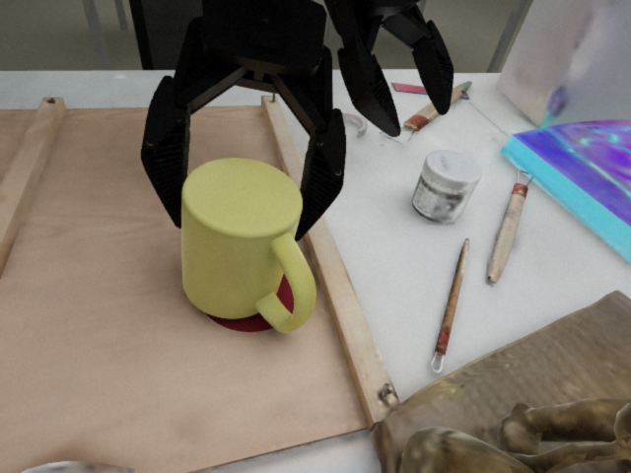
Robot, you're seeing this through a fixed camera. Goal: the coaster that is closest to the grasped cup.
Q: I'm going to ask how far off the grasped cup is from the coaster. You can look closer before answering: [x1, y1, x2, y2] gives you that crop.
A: [90, 110, 340, 360]
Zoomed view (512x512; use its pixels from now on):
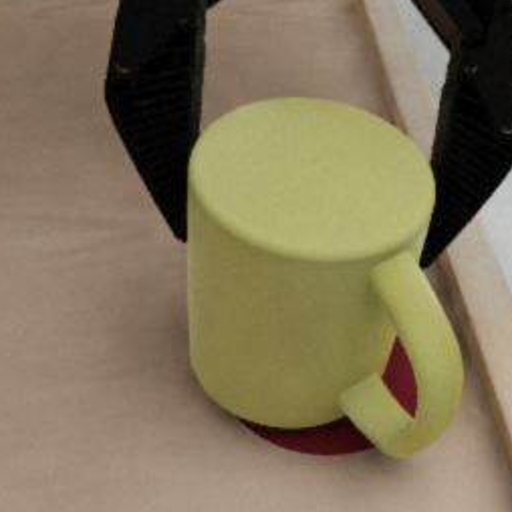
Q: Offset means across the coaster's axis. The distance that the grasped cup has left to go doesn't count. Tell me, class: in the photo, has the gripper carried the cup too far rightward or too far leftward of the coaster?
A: It has carried it too far leftward.
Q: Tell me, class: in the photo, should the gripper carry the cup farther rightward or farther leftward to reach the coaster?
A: It should carry it farther rightward.
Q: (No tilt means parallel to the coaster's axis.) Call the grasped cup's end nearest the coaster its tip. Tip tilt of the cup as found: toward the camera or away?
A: As found, the tip is tilted 2° away from the camera.
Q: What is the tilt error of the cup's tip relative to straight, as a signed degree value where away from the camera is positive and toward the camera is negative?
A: +2°
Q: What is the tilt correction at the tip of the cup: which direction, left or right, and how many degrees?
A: Right, 7°
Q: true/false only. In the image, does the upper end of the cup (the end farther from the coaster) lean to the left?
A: false
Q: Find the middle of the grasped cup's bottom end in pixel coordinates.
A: (291, 345)
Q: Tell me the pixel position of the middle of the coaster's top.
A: (333, 357)
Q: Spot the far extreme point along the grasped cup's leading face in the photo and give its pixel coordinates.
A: (291, 273)
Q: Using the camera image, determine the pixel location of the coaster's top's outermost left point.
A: (217, 363)
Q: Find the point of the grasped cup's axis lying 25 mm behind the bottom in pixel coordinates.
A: (296, 305)
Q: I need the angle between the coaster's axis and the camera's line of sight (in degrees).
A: 38
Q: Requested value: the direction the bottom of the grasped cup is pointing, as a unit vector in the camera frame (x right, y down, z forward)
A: [-0.23, 0.68, 0.69]
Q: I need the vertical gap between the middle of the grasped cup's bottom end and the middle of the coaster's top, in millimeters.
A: 7.4
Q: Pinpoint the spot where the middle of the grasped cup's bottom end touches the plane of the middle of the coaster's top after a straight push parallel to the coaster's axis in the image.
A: (292, 356)
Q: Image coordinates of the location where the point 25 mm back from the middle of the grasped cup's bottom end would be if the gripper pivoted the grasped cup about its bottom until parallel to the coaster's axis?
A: (289, 303)
